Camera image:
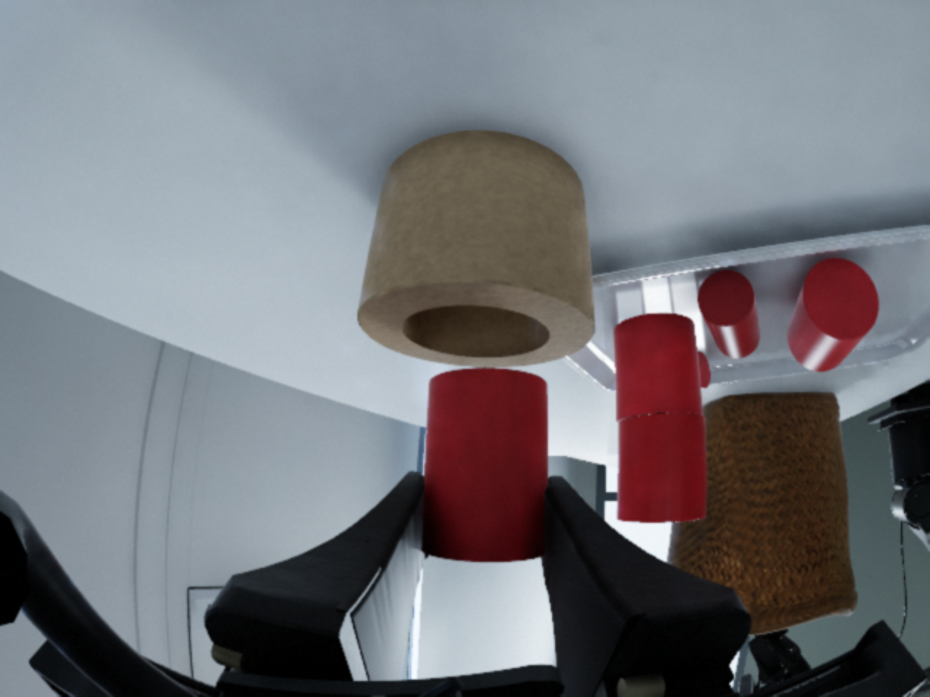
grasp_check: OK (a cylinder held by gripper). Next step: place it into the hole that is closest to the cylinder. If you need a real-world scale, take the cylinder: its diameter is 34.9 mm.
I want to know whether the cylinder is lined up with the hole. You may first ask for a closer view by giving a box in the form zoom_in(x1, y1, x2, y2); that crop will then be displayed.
zoom_in(220, 220, 660, 660)
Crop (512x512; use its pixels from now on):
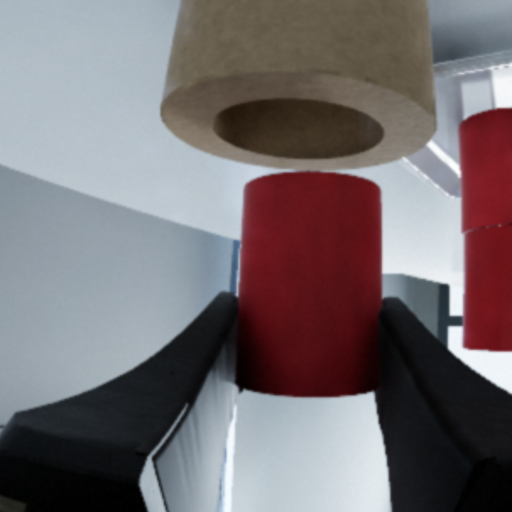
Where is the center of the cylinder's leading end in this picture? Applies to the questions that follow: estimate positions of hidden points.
(312, 190)
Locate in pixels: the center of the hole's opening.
(297, 133)
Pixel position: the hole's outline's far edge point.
(297, 159)
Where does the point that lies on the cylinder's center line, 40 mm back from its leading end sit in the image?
(308, 350)
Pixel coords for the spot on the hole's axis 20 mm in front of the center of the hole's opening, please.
(292, 217)
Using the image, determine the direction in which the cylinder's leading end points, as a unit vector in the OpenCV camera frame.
[0.03, -0.94, 0.33]
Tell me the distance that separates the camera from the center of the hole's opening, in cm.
11.4 cm
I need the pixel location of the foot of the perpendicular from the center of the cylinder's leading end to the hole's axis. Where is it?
(295, 176)
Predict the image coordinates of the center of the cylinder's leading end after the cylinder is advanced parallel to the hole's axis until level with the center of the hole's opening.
(314, 151)
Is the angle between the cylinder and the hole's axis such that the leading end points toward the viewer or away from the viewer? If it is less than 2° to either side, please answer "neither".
neither
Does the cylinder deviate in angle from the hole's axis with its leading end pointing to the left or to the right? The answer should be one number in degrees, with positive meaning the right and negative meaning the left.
-2
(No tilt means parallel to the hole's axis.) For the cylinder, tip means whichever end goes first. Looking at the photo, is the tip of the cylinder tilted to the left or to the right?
To the left.
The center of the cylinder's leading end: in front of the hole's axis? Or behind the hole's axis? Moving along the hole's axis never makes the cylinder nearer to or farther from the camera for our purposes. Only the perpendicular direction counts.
behind
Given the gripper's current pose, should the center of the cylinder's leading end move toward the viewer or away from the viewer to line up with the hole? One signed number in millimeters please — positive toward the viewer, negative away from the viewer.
+12.8
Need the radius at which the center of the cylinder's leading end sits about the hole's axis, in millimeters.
13.5 mm
